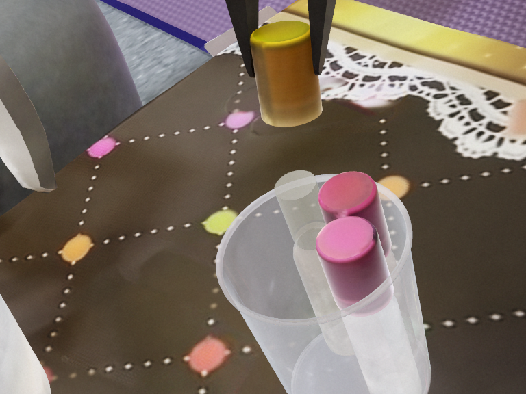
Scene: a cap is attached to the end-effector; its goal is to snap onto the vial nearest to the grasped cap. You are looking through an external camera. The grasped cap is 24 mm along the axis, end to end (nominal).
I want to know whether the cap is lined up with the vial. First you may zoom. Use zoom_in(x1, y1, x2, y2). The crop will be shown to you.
zoom_in(190, 0, 470, 280)
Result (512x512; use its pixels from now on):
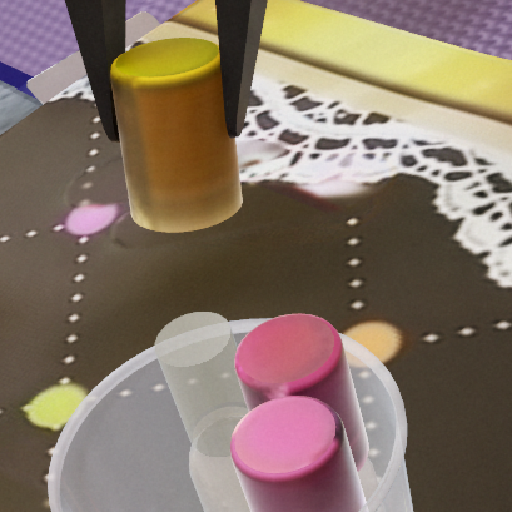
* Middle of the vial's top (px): (192, 338)
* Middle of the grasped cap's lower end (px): (186, 206)
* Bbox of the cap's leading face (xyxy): [131, 181, 242, 232]
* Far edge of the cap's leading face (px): (176, 183)
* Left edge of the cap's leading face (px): (131, 216)
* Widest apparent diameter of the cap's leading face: 112 px
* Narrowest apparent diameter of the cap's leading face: 49 px
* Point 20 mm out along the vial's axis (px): (158, 242)
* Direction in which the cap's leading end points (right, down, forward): [0.14, 0.84, 0.52]
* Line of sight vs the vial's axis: 50°
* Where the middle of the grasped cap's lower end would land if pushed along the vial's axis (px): (222, 313)
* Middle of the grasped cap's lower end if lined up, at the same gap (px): (154, 231)
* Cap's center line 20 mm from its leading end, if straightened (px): (149, 96)
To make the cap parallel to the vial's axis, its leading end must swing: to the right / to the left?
Right
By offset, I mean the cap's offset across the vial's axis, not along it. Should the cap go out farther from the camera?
No
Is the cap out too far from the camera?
Yes
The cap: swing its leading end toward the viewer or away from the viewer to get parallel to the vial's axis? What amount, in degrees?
Away, 9°
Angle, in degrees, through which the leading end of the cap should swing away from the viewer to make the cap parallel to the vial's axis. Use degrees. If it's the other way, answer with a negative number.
9
